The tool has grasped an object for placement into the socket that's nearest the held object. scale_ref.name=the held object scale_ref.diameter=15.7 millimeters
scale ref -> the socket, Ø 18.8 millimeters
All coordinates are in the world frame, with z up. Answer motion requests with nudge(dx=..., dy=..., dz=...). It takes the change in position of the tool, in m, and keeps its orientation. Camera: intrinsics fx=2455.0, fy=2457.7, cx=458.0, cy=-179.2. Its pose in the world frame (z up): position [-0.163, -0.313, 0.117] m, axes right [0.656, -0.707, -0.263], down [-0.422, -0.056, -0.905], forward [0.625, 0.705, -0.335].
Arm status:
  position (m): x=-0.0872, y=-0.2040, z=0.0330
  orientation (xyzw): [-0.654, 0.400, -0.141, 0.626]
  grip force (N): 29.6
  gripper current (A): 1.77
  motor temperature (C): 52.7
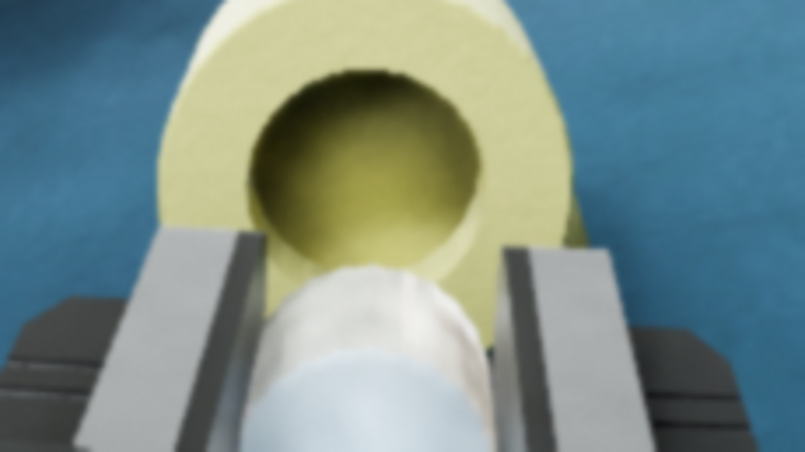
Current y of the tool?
-0.2040 m

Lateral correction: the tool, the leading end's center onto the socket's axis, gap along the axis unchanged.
nudge(dx=0.0021, dy=0.0000, dz=0.0050)

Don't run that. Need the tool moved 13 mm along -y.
nudge(dx=0.0000, dy=-0.0130, dz=0.0000)
